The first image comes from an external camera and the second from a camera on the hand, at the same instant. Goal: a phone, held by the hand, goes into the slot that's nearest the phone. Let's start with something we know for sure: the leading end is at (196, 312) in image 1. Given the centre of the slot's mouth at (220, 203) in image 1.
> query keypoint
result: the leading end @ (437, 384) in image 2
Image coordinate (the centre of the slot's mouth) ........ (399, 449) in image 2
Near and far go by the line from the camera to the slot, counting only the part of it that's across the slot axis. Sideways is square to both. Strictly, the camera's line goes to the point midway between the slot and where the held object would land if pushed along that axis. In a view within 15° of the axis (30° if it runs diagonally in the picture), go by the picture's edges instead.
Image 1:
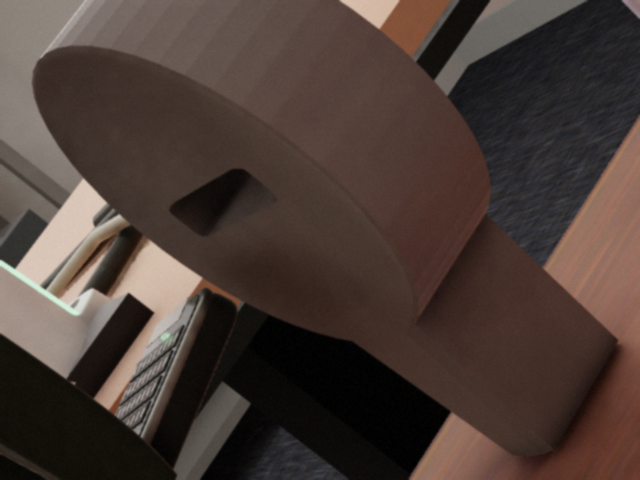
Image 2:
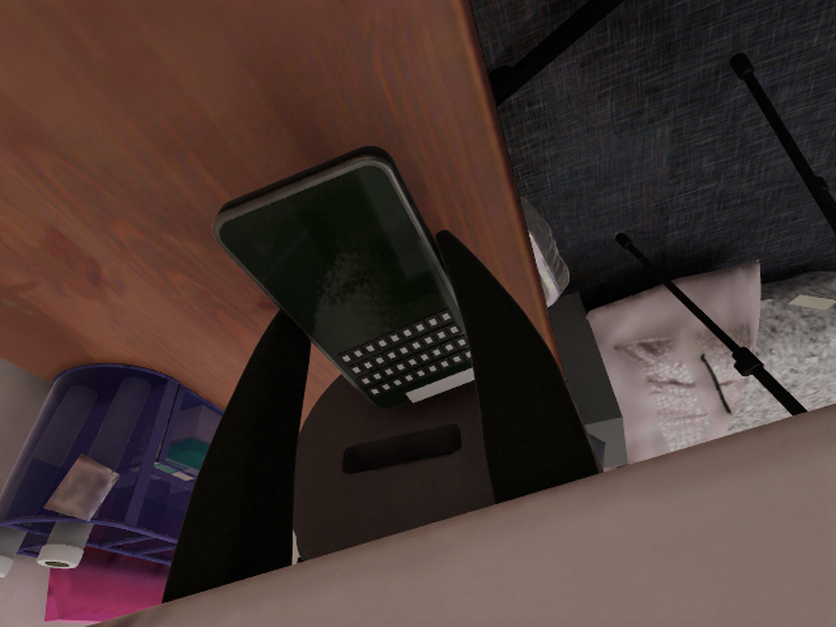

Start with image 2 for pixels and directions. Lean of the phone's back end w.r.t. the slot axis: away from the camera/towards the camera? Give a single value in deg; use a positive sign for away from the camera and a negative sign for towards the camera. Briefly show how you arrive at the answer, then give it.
If it were straight, the phone would be seen about 34° from end-on
It's seen about 46° from end-on
Its back end leans 46 - 34 = 12° away from the camera, so its leading end points towards the camera
Answer: 12
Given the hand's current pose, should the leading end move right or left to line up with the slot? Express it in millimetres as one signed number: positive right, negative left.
-31.0
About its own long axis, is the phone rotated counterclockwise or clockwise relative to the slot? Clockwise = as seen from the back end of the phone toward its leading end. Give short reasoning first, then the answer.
Across its leading end, its midline runs from (389, 404) to (489, 364)
Matched to the slot, that would run from (389, 399) to (489, 368)
So it's rolled about 6° counterclockwise
Answer: counterclockwise
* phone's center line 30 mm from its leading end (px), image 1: (155, 412)
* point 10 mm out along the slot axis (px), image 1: (198, 233)
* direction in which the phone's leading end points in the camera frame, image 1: [0.34, -0.85, 0.40]
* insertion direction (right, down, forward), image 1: [0.52, -0.77, 0.37]
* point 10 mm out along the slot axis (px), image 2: (390, 441)
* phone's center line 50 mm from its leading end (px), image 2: (377, 304)
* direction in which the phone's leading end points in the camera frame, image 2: [0.46, 0.67, 0.58]
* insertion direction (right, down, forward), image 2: [0.38, 0.56, 0.74]
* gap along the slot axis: 18.5 mm
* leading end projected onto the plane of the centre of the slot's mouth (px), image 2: (451, 403)
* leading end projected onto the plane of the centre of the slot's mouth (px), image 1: (233, 259)
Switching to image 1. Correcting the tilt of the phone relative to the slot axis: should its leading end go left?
no
